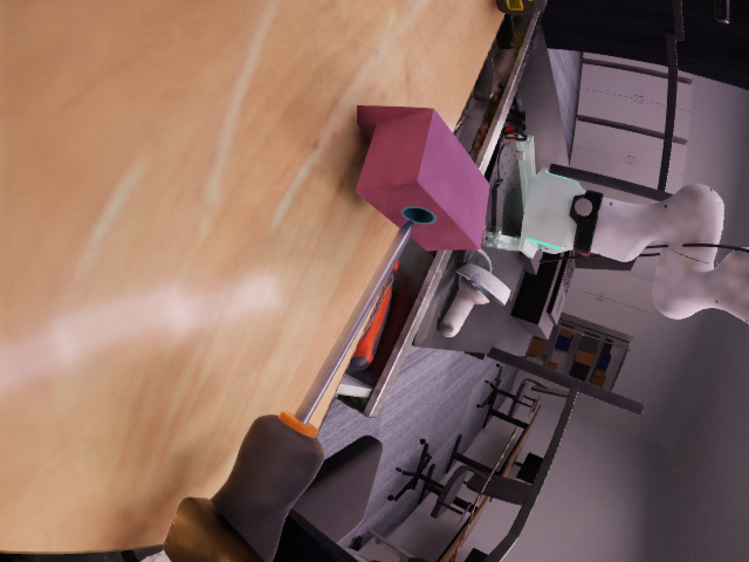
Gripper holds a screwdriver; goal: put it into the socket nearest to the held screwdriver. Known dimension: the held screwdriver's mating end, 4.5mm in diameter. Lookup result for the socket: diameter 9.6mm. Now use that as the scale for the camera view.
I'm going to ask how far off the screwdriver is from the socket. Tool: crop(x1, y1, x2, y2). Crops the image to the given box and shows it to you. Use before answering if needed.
crop(320, 170, 450, 300)
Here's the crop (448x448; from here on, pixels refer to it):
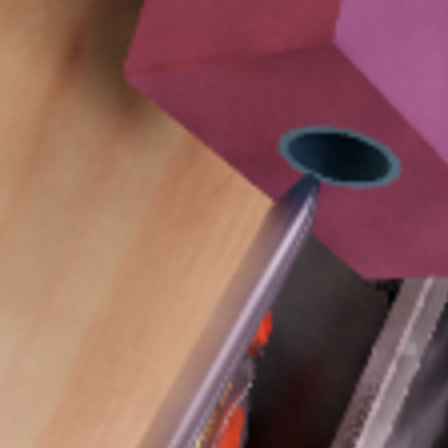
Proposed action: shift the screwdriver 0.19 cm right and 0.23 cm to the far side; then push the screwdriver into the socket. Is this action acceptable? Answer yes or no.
No. That move goes the wrong way. Tilt the screwdriver's tail end 15° right, pivoting on its leading end. Move the screwdriver 0.19 cm right and 0.23 cm to the near side. Then slide it straight in.
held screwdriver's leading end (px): [313, 178]
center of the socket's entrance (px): [339, 158]
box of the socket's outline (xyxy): [288, 131, 390, 182]
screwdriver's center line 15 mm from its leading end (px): [238, 311]
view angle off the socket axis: 63°
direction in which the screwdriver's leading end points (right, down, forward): [0.48, -0.84, 0.27]
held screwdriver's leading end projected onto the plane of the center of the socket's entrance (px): [316, 163]
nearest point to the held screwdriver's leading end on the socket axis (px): [336, 173]
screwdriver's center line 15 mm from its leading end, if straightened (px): [277, 327]
